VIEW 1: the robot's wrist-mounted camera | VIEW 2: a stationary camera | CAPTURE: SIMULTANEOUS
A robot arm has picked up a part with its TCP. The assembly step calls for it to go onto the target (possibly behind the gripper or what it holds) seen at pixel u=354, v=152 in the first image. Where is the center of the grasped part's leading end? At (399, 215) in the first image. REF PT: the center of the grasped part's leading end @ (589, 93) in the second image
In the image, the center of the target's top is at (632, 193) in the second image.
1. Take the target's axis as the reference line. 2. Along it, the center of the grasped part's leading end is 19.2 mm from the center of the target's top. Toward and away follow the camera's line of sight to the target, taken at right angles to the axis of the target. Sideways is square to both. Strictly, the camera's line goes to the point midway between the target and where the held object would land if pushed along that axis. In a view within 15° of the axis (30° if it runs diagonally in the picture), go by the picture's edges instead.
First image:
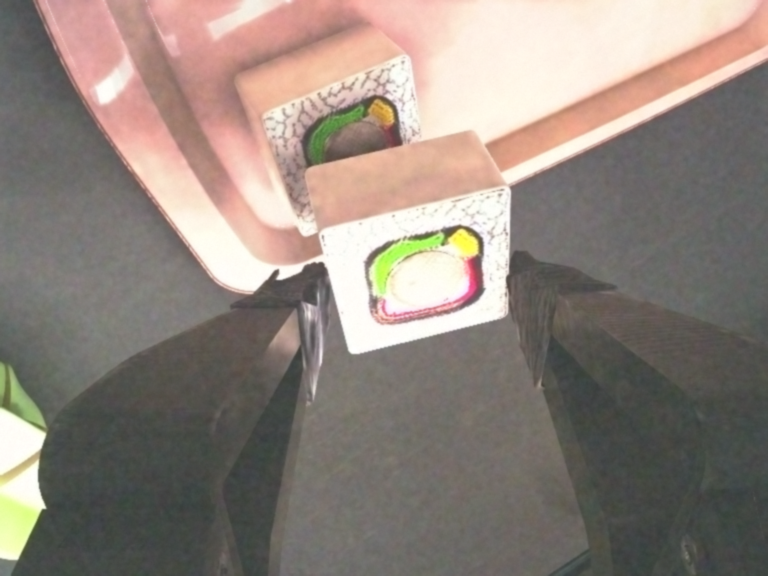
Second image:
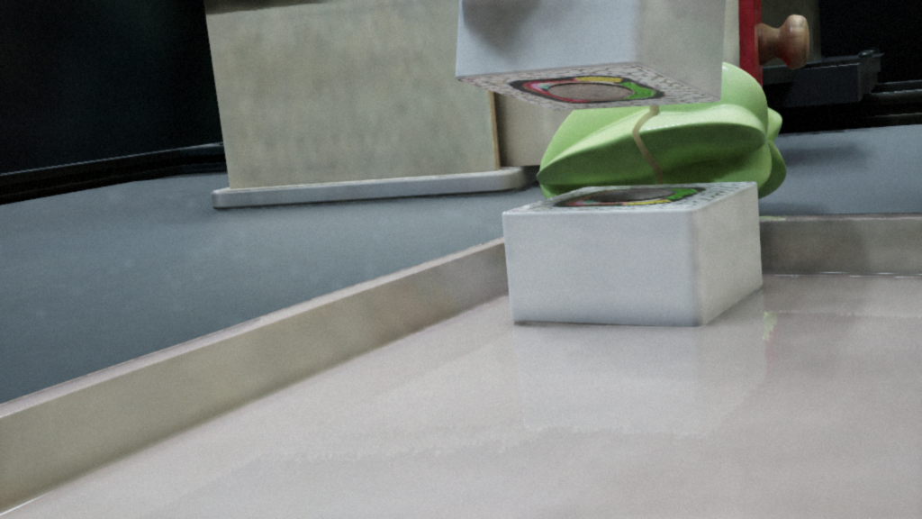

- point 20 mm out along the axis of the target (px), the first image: (391, 198)
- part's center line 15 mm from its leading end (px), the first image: (416, 259)
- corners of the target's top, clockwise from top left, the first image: (258, 116), (411, 51), (431, 182), (303, 241)
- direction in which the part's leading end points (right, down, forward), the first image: [-0.21, -0.69, 0.69]
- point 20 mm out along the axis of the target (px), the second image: (624, 85)
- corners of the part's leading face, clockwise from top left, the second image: (450, 81), (637, 66), (723, 104), (553, 113)
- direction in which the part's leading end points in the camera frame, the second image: [-0.06, 1.00, -0.02]
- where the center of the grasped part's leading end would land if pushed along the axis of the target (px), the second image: (597, 195)
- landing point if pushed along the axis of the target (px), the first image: (364, 172)

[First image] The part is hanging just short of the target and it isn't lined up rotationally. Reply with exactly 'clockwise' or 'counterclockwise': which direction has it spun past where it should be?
clockwise

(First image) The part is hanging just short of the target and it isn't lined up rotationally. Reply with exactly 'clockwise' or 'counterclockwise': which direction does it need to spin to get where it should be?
counterclockwise

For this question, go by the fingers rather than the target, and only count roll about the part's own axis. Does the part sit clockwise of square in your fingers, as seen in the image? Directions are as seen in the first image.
No

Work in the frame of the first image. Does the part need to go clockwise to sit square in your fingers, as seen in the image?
Yes

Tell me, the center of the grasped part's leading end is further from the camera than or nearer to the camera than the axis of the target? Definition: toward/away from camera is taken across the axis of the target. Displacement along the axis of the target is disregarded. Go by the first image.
further

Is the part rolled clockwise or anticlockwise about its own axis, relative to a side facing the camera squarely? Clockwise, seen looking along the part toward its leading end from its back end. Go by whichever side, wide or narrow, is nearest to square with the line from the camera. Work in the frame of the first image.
clockwise
